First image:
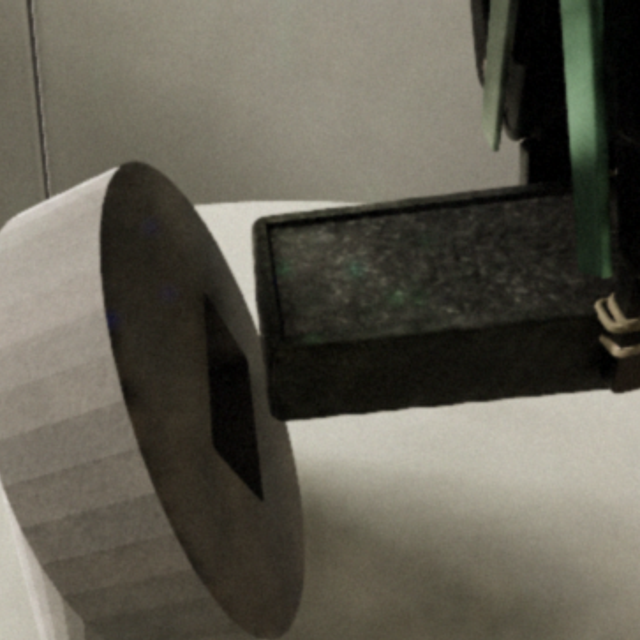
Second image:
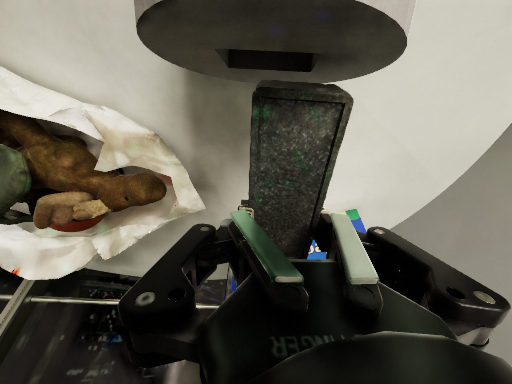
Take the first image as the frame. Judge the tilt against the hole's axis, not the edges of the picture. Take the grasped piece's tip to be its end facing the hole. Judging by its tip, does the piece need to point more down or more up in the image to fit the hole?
down

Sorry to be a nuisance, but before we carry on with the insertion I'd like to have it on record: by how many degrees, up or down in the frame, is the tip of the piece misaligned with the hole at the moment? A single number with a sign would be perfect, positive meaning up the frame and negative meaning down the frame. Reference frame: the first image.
+12°

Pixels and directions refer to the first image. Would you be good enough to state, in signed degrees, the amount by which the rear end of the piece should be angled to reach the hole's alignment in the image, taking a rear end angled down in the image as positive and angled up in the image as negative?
-12°

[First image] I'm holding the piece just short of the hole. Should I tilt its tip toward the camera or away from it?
Away from the camera.

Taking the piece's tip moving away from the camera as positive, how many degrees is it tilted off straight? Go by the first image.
-13°

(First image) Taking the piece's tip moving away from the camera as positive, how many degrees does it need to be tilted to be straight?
13°

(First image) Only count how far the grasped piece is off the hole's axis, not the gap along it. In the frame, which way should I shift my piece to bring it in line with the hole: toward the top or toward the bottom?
bottom

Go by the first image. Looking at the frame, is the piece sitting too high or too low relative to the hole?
Too high

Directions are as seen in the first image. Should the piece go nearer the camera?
Yes

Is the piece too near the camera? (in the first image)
No
